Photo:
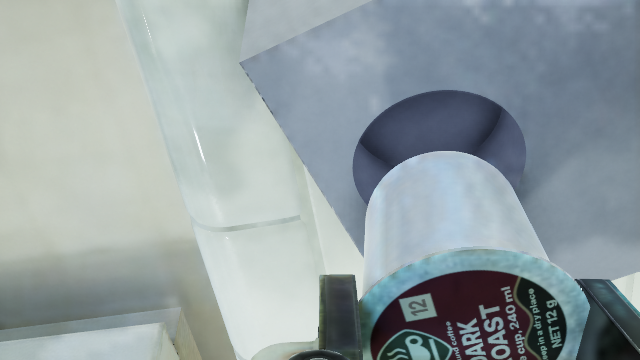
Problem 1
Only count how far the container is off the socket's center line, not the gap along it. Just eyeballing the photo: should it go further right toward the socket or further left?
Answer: It should go further right.
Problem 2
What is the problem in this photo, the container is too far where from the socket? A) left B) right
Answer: A
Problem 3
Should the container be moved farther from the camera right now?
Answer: No
